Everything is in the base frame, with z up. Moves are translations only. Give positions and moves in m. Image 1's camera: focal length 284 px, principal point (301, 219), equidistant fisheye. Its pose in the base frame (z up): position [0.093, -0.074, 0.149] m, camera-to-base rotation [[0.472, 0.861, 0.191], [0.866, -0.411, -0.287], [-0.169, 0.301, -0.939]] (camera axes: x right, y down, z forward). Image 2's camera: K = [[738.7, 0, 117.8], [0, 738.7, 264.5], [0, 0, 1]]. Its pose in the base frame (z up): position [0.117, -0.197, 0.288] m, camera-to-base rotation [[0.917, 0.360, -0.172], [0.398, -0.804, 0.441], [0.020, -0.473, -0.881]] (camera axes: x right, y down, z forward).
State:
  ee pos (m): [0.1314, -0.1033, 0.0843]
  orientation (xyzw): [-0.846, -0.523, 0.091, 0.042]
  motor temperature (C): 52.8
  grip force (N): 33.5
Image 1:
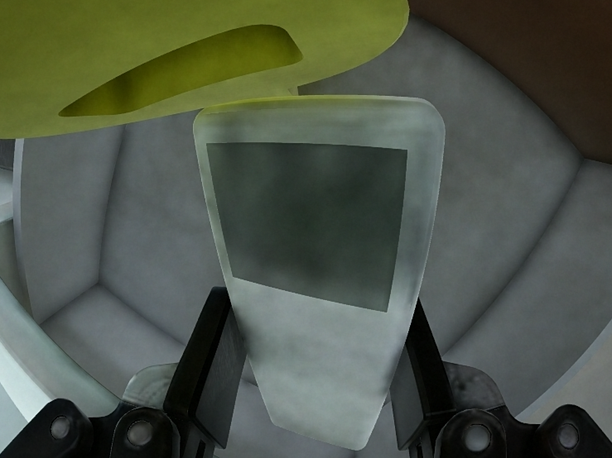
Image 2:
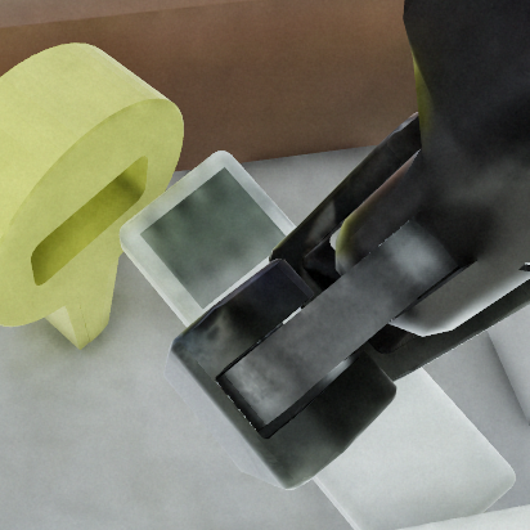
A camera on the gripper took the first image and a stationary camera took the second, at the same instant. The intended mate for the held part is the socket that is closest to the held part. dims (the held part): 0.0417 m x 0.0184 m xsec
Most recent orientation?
[-0.846, -0.523, 0.091, 0.042]
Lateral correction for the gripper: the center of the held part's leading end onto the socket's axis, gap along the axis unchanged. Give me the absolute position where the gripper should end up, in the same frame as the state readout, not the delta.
[0.1230, -0.1260, 0.0877]
